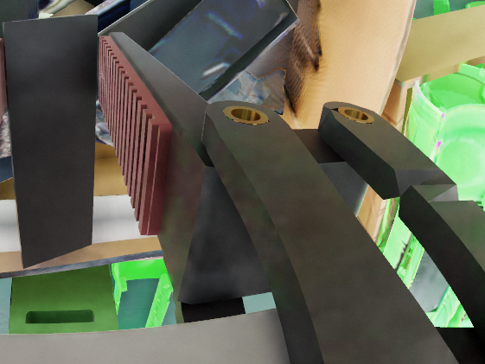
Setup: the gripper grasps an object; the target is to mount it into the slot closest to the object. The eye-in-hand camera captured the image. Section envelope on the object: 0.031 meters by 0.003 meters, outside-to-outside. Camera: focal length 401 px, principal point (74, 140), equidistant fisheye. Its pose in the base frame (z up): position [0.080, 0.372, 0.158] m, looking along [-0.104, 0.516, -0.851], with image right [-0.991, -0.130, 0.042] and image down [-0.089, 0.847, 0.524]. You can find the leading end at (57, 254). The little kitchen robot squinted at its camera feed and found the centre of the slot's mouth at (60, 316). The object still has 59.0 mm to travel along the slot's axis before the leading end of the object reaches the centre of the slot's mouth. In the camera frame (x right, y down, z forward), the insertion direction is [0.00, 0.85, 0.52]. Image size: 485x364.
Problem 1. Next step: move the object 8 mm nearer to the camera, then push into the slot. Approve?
No. That move goes the wrong way. Tilt the object's rear end 5° nearer to the camera, pivoting on its leading end. Roll it 26° clockwise, as seen from its rear end. Move the object 8 mm further from the camera. Then guide it straight in.
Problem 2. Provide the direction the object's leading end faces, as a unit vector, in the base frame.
[-0.13, 0.99, 0.09]
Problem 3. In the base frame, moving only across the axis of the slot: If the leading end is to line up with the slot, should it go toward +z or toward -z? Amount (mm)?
-z, 8 mm
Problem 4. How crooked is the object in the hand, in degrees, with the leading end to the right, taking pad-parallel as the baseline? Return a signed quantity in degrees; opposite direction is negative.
0
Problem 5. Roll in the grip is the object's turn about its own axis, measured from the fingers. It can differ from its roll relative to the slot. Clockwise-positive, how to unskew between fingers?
+25°
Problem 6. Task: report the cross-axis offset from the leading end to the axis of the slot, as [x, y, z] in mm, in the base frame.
[-0.1, 0.0, -8.0]
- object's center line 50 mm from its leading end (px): (53, 144)
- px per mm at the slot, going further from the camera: 1.6
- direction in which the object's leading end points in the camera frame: [0.00, 0.89, 0.45]
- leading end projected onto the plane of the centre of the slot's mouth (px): (60, 329)
